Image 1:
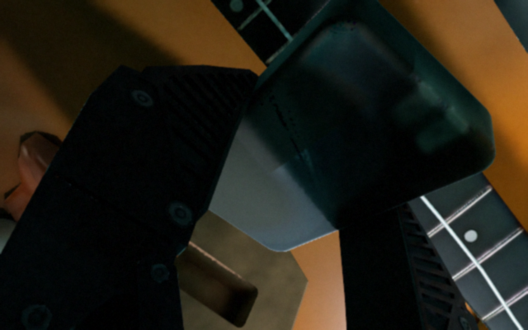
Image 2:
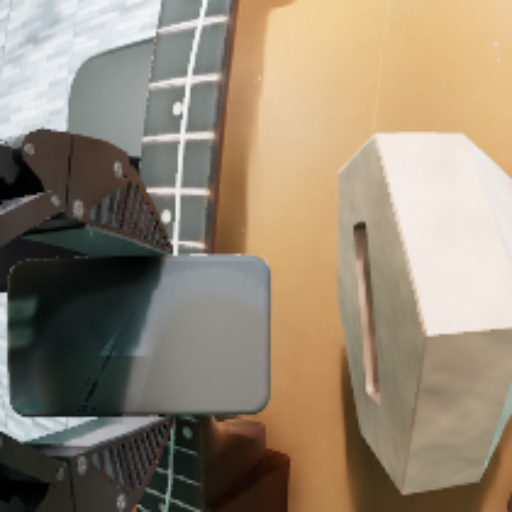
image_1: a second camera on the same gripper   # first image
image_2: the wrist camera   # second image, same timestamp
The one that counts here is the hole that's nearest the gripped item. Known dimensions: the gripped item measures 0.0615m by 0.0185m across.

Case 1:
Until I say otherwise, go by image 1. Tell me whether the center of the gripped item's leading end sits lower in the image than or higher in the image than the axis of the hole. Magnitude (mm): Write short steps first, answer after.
Leading end at [232, 206], hole at [197, 272]
Gap along the axis ≈ 35.9 mm
Pushed straight in, it lands at [203, 237]
Its miss has a component of 36.0 px up in the image
Scale that way ≈ 1.86 px/mm
Offset = 36.0 / 1.86 = 19.4 mm
Final answer: 19.4 mm higher
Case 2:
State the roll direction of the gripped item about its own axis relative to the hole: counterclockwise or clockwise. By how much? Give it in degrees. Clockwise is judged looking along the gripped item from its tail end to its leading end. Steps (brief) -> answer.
Across its leading end, its midline runs from [182, 172] to [277, 237]
Matched to the hole, that would run from [185, 167] to [275, 243]
So it's rolled about 7° counterclockwise
Final answer: 7° counterclockwise
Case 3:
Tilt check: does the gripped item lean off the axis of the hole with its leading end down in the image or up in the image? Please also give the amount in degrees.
6° up
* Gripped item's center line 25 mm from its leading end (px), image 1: [262, 186]
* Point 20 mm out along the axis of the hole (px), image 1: [212, 258]
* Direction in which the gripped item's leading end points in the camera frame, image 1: [-0.55, 0.41, 0.73]
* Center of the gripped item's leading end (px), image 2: [269, 335]
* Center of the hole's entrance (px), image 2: [366, 312]
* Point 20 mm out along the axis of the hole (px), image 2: [312, 317]
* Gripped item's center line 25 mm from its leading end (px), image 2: [205, 335]
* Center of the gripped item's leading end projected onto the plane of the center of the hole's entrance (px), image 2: [358, 325]
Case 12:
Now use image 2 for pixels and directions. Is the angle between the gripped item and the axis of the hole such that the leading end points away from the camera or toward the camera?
Away
